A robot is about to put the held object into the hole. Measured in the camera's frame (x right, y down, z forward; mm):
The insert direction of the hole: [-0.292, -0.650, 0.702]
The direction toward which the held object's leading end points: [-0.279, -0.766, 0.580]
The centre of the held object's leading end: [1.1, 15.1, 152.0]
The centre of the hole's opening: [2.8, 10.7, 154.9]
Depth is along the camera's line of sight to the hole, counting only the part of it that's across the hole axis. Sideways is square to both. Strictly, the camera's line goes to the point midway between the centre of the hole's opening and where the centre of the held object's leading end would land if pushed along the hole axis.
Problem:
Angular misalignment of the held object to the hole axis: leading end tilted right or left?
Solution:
right
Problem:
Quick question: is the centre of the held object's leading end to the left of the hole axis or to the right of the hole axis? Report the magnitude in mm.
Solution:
left, 3.3 mm
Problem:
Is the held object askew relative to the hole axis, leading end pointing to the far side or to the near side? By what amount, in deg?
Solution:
near side, 9 degrees
